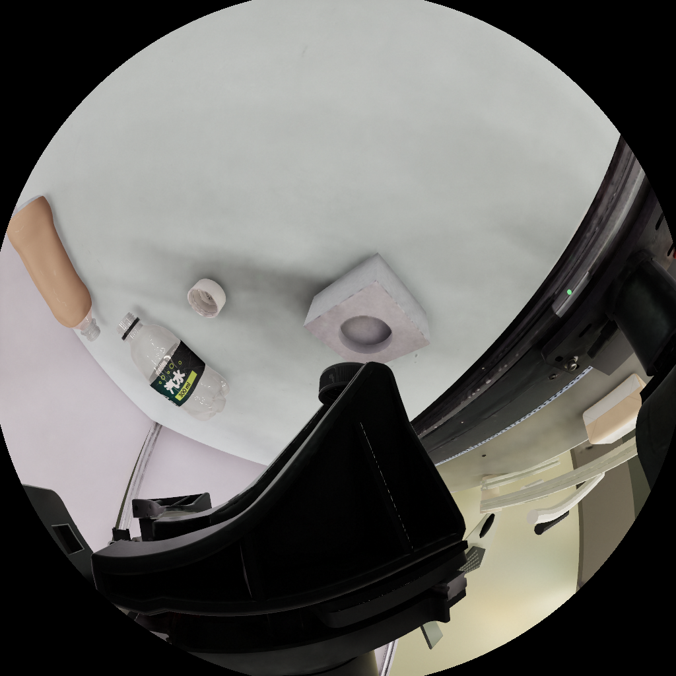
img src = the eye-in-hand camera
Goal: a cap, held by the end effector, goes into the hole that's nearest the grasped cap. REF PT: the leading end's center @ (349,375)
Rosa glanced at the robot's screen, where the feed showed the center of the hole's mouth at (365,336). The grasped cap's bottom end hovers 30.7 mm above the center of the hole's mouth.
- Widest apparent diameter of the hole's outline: 54 px
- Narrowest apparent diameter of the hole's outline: 38 px
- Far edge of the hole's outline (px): (362,353)
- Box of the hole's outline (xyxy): [338, 315, 392, 353]
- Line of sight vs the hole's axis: 46 deg
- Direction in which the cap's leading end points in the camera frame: [0.01, -0.79, 0.61]
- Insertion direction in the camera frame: [0.15, -0.73, 0.67]
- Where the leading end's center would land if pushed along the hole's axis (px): (356,332)
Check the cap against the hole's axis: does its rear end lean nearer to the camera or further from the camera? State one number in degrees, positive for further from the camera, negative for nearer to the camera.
5
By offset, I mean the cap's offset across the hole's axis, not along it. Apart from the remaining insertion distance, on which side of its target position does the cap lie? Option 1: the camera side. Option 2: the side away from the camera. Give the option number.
1
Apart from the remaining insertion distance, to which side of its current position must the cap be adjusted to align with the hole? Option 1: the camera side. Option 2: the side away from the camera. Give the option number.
2
